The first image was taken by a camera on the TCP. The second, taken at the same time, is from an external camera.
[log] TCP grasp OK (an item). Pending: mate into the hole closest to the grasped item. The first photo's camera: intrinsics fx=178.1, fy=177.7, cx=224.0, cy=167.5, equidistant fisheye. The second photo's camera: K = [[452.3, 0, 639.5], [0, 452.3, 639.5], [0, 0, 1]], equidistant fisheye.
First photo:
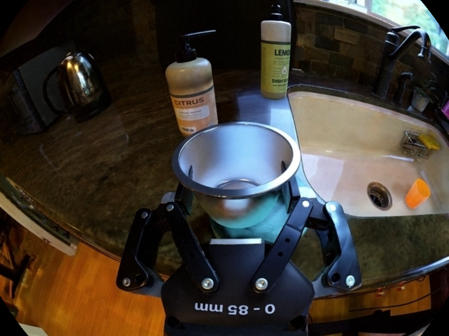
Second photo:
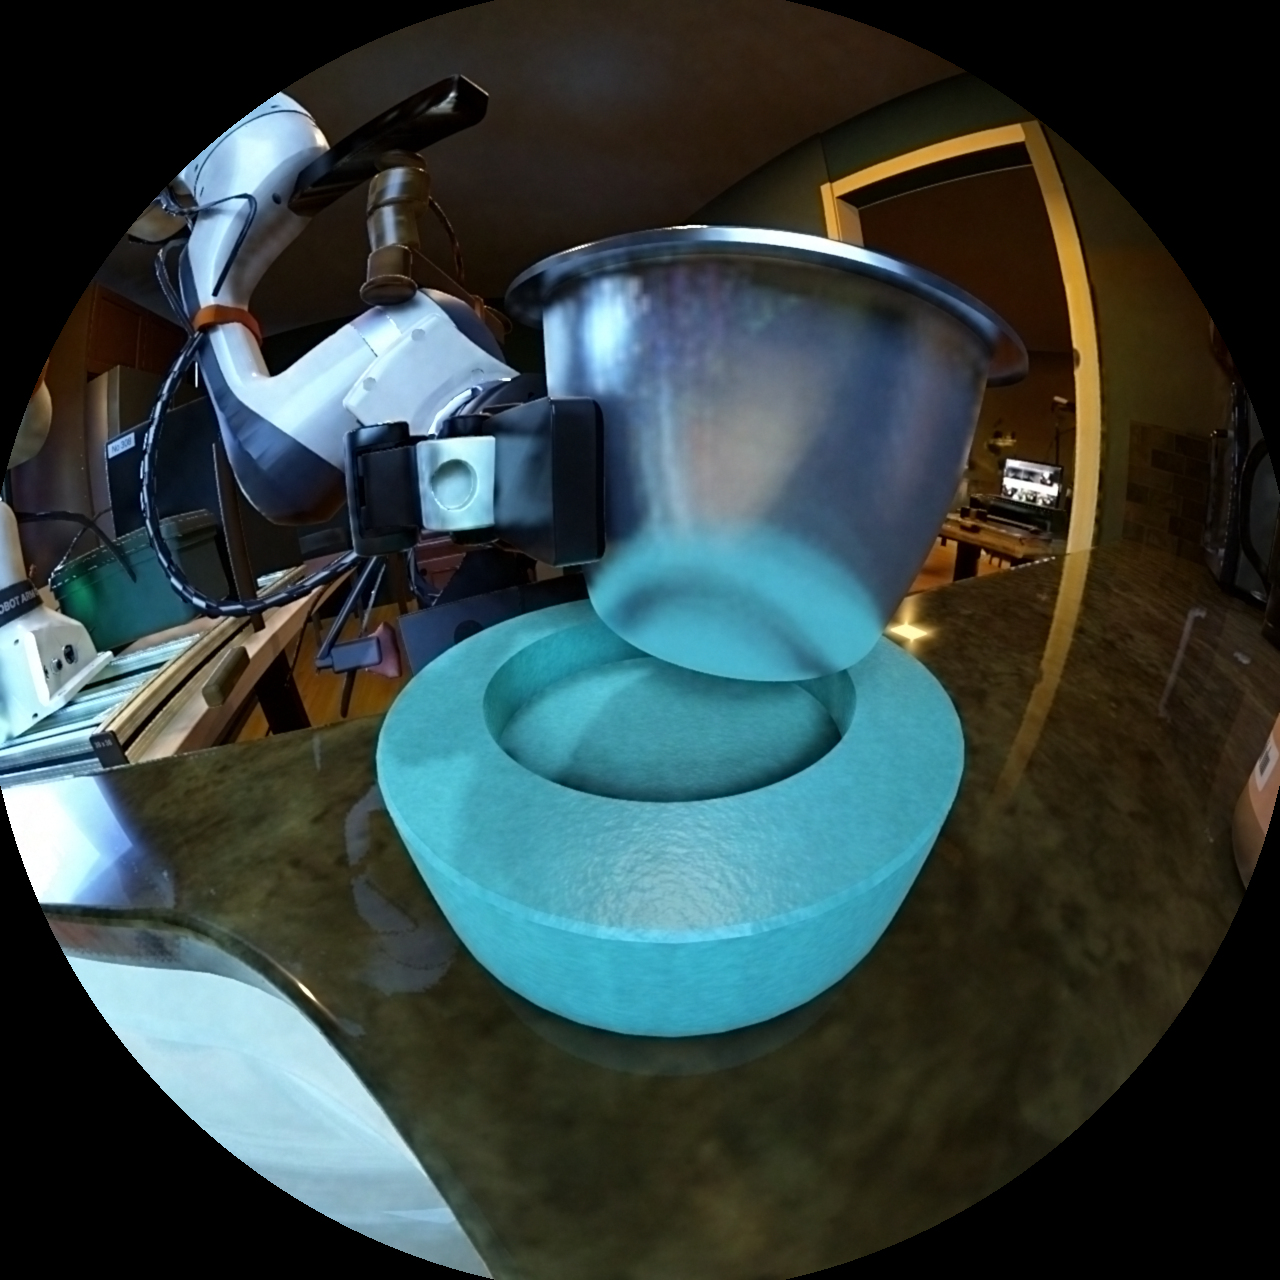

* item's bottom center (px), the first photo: (238, 201)
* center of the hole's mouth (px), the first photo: (260, 200)
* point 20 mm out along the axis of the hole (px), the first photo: (262, 187)
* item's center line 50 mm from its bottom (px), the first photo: (235, 157)
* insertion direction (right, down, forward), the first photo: [0.08, 0.68, 0.73]
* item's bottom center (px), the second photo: (734, 607)
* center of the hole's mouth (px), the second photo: (668, 673)
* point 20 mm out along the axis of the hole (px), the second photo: (666, 565)
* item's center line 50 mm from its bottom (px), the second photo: (764, 361)
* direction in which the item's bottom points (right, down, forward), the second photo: [-0.05, 0.87, 0.49]
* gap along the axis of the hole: 6.6 mm
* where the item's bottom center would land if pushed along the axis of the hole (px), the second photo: (733, 636)
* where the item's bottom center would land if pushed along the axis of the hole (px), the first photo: (238, 205)
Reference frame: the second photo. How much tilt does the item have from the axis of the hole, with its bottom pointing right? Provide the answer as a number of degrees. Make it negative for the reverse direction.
-6.6
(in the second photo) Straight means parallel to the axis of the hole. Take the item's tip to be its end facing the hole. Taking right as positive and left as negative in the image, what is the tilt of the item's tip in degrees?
-6.6°
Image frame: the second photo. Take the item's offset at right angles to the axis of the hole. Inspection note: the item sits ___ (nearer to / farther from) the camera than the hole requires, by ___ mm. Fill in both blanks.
Farther from, 17.7 mm
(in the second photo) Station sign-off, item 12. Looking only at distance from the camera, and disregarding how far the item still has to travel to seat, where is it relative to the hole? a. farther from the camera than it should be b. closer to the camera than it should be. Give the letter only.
a
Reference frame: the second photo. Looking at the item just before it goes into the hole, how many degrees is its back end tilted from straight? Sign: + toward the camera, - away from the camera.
+5.6°
